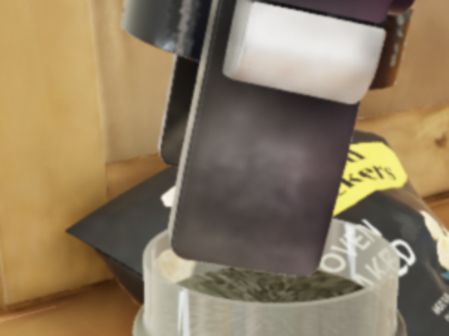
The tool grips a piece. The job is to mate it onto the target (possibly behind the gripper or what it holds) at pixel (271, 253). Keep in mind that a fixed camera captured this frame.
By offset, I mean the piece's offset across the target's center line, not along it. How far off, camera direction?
14.1 mm too far from the camera.

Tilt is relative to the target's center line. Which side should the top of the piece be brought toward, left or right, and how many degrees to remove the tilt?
Left, 10.4°

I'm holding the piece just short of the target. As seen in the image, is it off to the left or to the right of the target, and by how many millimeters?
To the left, 2.4 mm

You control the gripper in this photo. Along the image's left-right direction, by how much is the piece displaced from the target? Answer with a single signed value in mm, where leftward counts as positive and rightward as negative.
+2.4 mm

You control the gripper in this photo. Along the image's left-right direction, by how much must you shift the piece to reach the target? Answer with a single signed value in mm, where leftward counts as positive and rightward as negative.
-2.4 mm
